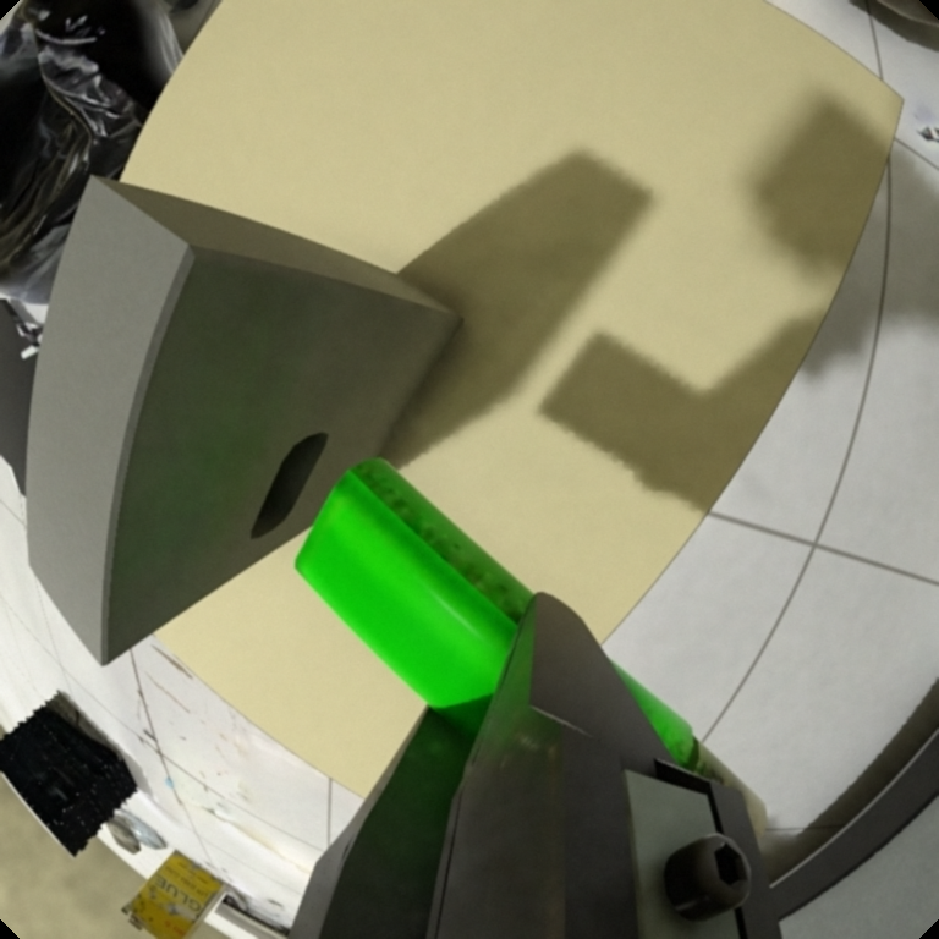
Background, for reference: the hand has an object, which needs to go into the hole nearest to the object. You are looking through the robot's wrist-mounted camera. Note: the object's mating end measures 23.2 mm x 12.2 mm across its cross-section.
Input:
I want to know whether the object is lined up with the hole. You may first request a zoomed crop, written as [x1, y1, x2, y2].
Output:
[130, 180, 690, 740]
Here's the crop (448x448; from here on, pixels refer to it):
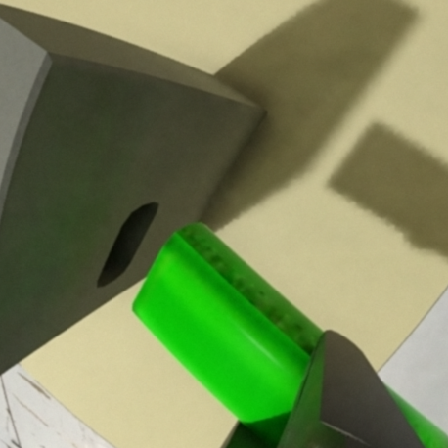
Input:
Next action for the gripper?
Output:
Swing the object's tail end 6° toward the top of the picture and 8° further from the camera, pivoting on its leading end. Move the object 0.19 cm toward the bottom of the picture and 1.34 cm further from the camera. Then slide it straight in.
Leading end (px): [167, 268]
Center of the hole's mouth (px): [126, 246]
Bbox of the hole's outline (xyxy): [96, 202, 159, 287]
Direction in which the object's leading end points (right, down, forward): [-0.74, -0.64, 0.22]
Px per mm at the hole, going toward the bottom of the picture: 4.1
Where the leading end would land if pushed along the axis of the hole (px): [116, 225]
